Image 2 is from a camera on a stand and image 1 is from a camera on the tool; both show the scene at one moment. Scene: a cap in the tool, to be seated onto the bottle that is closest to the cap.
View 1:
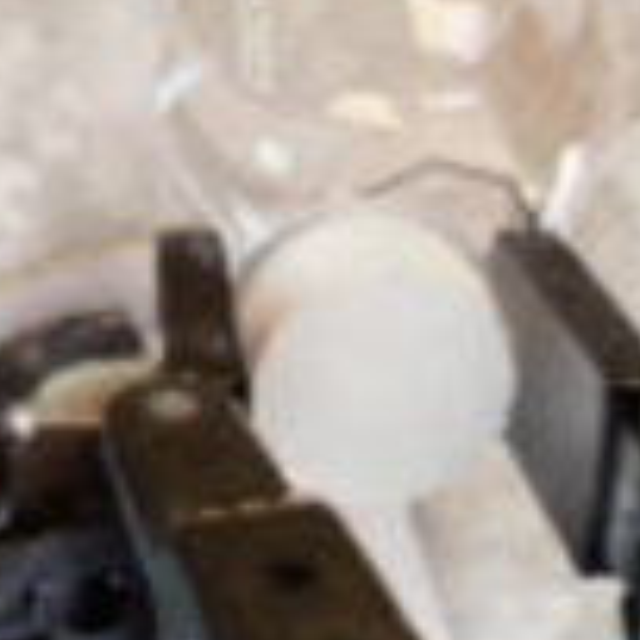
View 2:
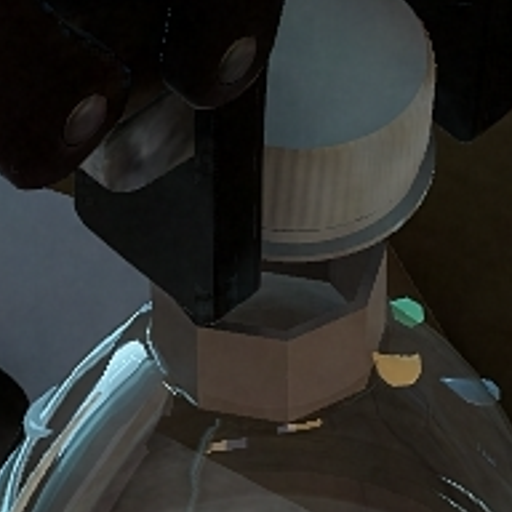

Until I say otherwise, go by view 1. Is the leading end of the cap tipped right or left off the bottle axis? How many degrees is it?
5 deg left

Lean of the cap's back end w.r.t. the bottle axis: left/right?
right

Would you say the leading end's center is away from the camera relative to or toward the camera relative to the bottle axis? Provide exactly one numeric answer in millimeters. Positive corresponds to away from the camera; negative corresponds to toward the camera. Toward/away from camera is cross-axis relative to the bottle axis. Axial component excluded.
3.7

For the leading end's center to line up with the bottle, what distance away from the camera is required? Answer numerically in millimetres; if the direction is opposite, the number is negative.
-3.7

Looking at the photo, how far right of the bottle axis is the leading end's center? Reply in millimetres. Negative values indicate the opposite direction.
-10.7

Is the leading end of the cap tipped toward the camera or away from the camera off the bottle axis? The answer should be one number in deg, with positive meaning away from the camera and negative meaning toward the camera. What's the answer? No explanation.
6

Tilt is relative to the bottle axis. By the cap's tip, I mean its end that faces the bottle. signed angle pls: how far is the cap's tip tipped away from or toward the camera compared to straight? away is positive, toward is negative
+6°
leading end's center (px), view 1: [357, 325]
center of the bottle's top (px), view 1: [439, 253]
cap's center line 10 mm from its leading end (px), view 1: [373, 366]
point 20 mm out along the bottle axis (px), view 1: [468, 354]
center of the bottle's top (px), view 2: [269, 258]
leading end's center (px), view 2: [289, 150]
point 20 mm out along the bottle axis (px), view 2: [267, 111]
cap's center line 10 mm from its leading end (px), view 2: [293, 86]
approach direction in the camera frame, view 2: [-0.04, 0.76, 0.65]
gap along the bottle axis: 5.1 mm
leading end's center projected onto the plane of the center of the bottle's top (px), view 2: [289, 186]
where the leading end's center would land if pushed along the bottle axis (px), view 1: [352, 300]
